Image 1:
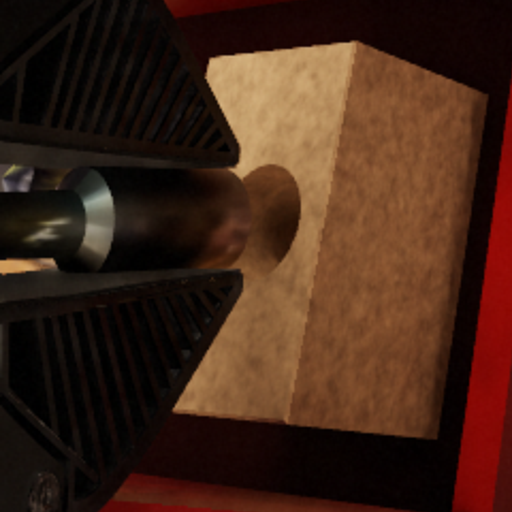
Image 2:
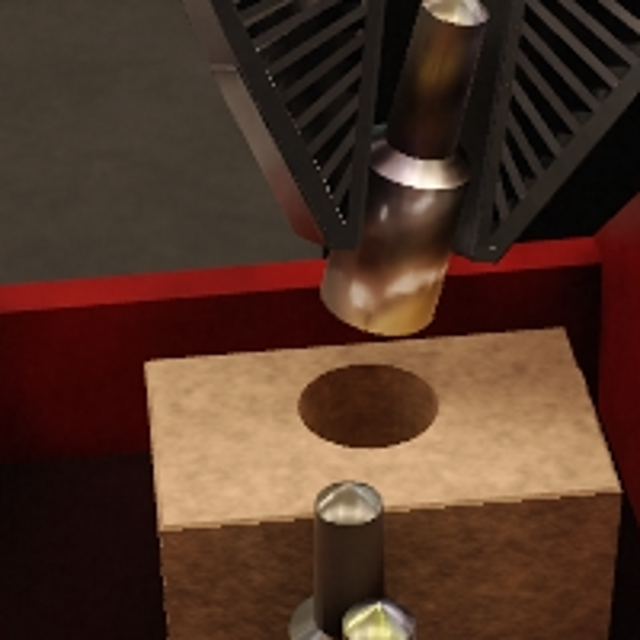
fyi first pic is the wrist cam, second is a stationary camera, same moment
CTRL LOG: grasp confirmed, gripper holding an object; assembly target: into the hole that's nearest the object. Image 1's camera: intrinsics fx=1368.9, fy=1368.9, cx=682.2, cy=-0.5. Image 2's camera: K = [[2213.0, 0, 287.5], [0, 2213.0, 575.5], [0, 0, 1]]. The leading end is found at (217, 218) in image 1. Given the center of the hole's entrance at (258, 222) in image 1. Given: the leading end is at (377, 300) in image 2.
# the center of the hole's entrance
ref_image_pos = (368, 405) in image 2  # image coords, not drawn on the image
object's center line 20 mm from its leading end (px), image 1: (91, 223)
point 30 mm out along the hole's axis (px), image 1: (89, 180)
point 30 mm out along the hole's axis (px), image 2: (368, 208)
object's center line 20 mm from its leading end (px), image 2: (412, 167)
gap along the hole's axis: 12 mm
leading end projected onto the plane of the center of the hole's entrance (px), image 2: (377, 377)
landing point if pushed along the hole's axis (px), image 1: (282, 234)
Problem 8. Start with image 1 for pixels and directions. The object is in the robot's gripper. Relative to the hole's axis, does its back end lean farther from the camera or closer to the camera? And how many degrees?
1 deg closer
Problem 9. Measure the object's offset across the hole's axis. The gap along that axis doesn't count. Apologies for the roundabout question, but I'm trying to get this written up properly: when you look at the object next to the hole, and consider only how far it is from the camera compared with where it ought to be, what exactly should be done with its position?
Move it farther from the camera
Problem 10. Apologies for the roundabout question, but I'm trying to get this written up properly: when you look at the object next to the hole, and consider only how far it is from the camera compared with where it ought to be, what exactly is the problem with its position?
It's too close to the camera
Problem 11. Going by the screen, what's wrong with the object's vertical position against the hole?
It's low
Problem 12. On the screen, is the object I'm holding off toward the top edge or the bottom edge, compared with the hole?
bottom
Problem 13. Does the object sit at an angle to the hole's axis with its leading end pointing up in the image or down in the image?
up
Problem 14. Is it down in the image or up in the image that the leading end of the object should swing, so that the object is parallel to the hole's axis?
down
